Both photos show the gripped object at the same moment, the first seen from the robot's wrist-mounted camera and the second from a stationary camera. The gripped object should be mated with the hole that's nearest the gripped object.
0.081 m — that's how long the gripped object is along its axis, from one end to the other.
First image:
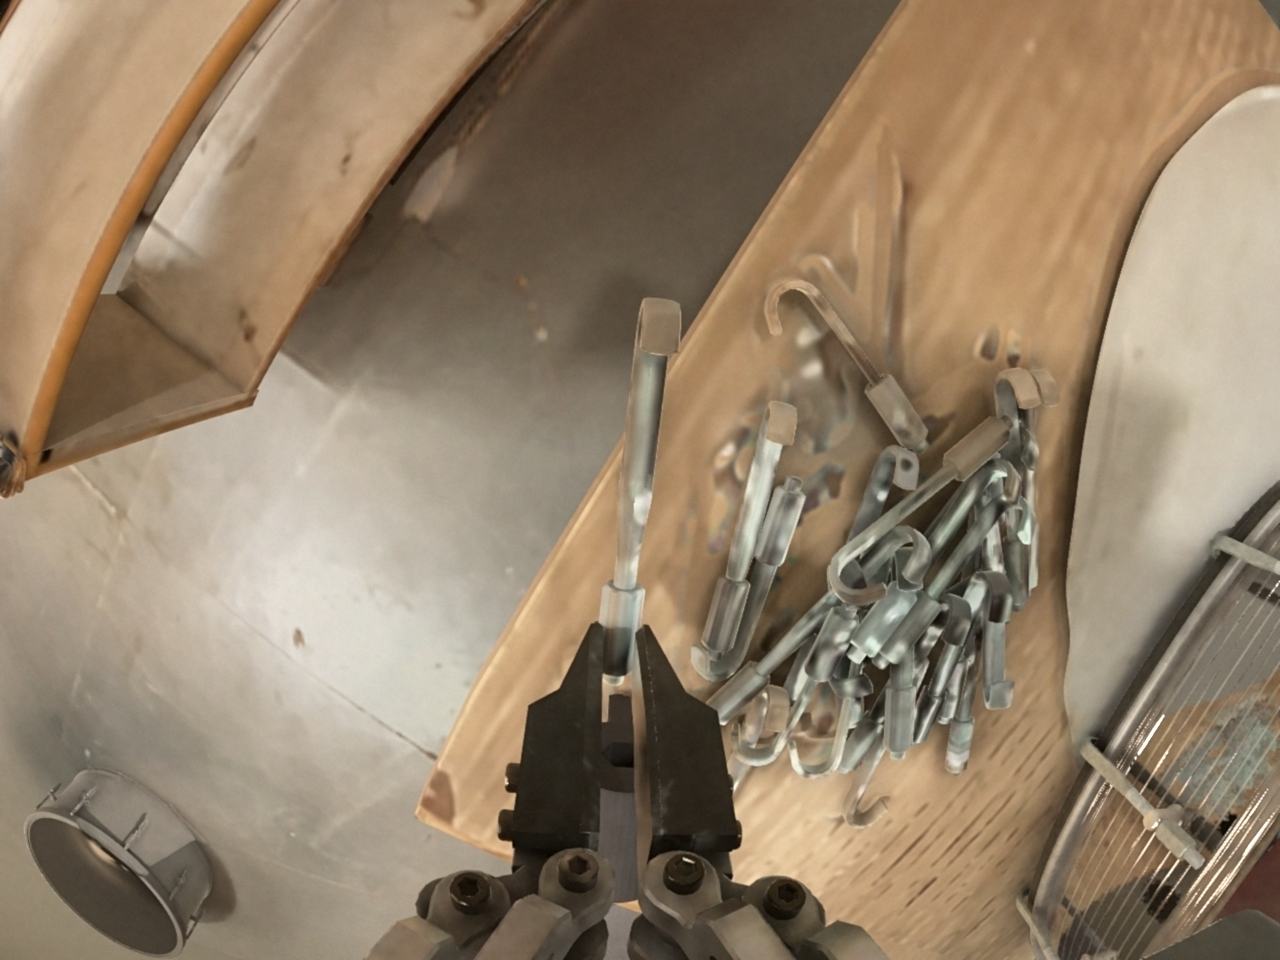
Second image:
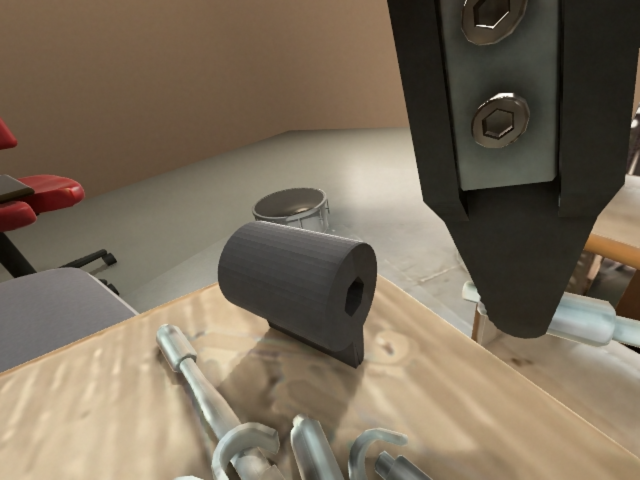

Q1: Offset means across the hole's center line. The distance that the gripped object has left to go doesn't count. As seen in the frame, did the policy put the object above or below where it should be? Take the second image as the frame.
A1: Above
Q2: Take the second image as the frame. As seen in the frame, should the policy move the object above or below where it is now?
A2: Below
